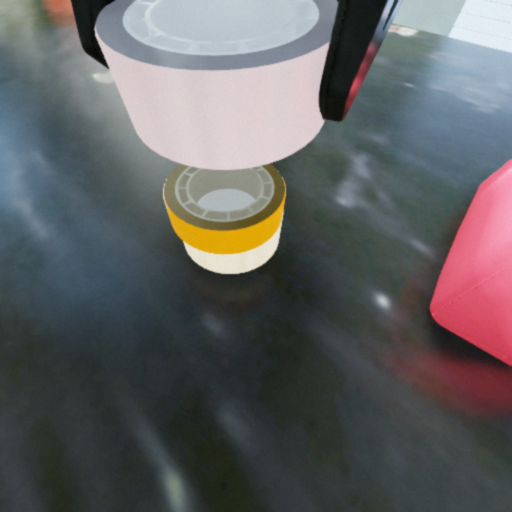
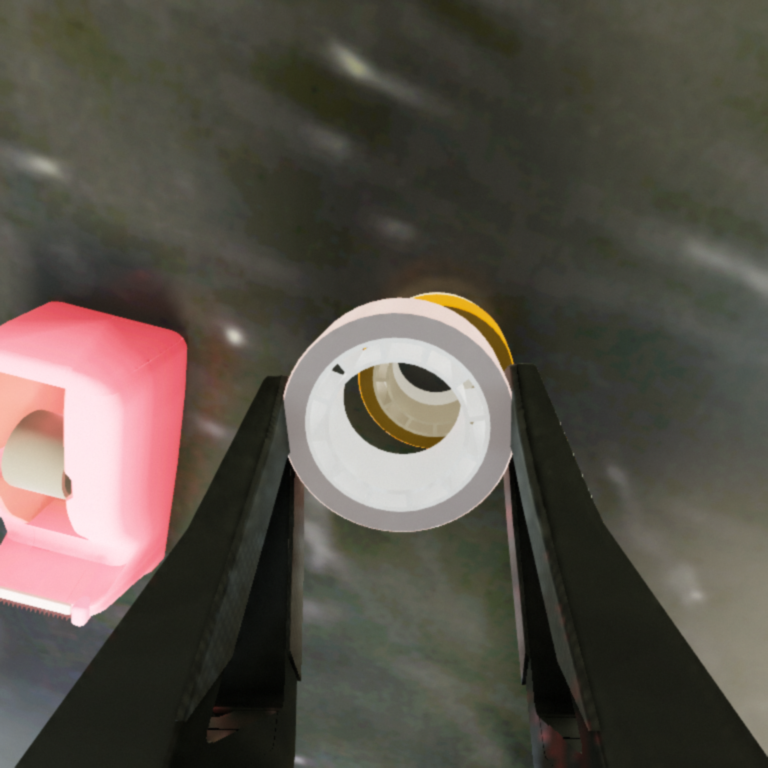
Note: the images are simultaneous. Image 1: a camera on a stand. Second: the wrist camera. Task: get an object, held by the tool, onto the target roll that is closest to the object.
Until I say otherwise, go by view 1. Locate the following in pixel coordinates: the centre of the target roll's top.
(225, 185)

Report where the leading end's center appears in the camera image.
(230, 105)

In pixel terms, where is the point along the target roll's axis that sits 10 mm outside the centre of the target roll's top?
(223, 160)

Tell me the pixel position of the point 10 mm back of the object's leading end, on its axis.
(226, 56)

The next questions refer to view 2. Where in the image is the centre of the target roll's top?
(435, 380)

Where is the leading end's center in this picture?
(401, 399)

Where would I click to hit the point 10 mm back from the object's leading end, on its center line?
(398, 415)

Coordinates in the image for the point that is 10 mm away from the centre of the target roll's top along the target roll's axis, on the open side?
(435, 394)

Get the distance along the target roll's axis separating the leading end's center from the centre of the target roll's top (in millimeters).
31.6 mm

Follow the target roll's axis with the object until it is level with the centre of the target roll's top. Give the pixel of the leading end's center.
(408, 353)

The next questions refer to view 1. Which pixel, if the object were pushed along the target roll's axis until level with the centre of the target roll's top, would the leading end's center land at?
(234, 205)

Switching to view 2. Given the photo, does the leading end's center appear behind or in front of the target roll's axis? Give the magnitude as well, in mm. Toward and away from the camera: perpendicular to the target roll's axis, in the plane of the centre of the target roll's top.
in front, 7.1 mm

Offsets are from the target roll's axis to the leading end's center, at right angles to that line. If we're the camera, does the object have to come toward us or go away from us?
away from us

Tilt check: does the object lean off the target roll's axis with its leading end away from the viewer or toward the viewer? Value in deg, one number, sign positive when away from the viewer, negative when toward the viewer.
4.9

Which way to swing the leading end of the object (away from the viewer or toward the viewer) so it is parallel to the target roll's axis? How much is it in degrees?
toward, 4.9°

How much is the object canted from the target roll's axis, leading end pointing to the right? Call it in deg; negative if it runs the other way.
0.0

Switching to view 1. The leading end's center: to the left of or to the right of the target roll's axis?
right

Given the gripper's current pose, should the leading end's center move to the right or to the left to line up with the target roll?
left
